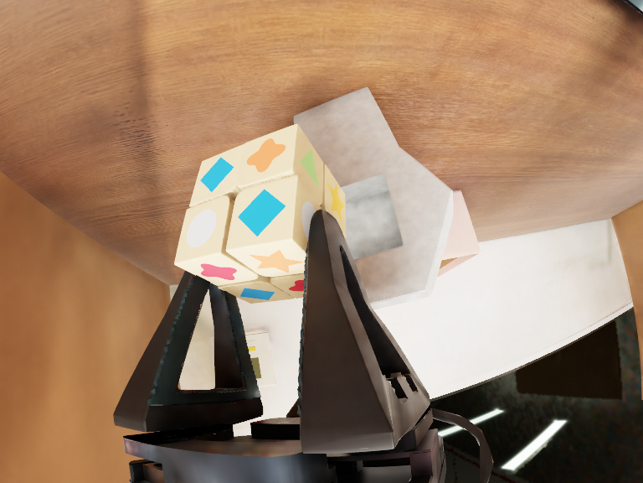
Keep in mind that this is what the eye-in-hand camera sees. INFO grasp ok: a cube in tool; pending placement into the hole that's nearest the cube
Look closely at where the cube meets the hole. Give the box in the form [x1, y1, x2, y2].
[130, 150, 440, 460]
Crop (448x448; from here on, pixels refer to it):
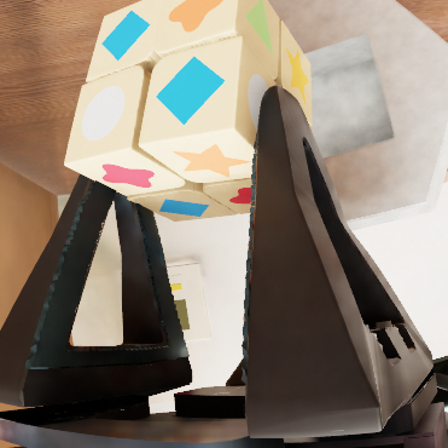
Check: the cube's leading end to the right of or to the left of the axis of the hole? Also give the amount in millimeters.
Left, 10.0 mm
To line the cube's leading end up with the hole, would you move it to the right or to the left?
Right
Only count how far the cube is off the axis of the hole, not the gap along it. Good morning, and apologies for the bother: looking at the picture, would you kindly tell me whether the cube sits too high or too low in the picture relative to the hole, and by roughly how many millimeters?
Too low, by 33.0 mm
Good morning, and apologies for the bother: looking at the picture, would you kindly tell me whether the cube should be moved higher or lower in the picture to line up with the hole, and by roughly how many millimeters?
Higher, by 33.0 mm
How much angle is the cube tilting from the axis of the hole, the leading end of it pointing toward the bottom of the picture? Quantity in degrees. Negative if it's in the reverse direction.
13
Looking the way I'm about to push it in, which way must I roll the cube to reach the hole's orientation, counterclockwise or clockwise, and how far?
Counterclockwise, 5°.
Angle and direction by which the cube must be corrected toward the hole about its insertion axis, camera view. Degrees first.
5° counterclockwise
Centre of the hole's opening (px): (327, 99)
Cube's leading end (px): (242, 142)
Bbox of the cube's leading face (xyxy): [173, 63, 315, 222]
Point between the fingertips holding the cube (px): (192, 120)
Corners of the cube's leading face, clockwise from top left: (187, 95), (311, 63), (315, 205), (173, 222)
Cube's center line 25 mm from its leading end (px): (201, 106)
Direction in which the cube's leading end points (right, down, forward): [0.41, 0.43, 0.81]
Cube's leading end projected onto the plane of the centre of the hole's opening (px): (308, 171)
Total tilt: 13 degrees
